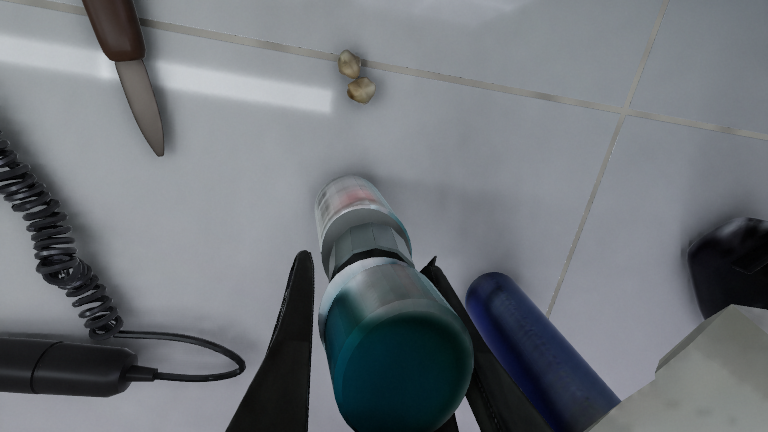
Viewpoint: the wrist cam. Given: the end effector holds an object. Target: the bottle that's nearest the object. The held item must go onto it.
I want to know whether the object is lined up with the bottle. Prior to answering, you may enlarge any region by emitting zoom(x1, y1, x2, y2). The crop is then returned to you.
zoom(250, 202, 480, 432)
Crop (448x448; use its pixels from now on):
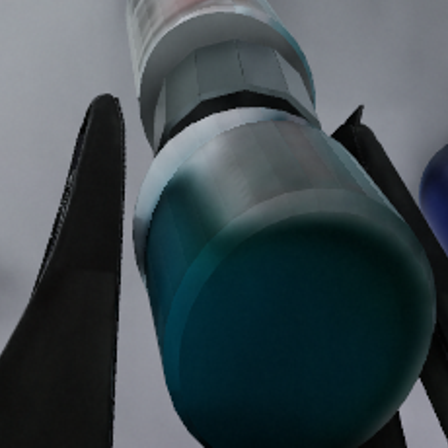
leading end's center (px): (250, 238)
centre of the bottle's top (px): (242, 162)
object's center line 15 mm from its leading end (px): (273, 306)
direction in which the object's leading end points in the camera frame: [-0.22, -0.30, 0.93]
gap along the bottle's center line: 19.5 mm
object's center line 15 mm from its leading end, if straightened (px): (262, 311)
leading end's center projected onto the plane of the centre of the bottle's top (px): (238, 168)
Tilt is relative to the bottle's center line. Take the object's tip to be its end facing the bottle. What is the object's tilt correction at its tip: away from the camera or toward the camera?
The tip needs 2° toward the camera.
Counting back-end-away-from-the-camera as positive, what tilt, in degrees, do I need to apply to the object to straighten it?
2 degrees
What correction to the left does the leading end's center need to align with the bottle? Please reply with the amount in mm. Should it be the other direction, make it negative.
-0.9
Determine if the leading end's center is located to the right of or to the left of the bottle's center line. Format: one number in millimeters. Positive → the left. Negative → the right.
0.9
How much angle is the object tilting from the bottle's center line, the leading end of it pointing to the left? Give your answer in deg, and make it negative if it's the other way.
6
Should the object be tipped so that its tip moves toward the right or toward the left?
Its tip should move toward the right.
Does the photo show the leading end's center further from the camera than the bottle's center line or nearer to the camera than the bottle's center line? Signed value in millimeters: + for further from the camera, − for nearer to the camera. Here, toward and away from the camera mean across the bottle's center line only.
0.9
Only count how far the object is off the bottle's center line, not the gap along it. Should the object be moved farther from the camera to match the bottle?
No
